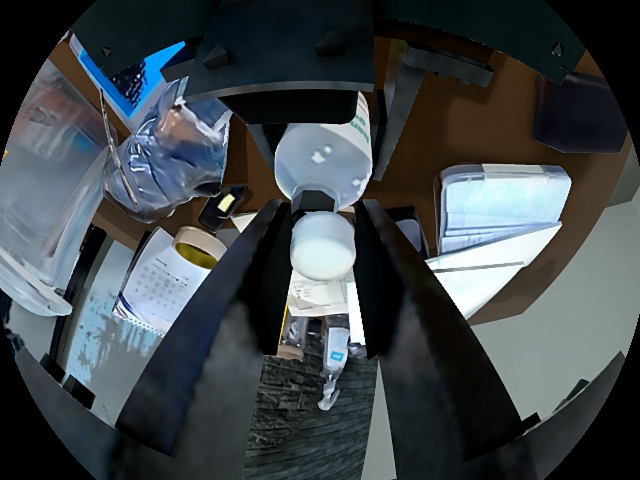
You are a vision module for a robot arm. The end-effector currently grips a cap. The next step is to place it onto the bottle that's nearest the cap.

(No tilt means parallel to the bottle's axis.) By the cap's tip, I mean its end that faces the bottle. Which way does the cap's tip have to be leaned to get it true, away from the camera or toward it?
Toward
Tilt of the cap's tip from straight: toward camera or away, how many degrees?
Away, 17°
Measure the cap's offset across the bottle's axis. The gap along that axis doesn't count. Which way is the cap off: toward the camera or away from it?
Away from the camera, 0.9 mm.
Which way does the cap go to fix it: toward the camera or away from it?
Toward the camera, 0.9 mm.
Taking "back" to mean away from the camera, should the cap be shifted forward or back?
forward
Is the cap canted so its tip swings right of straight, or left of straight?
Left
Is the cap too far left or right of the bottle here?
right
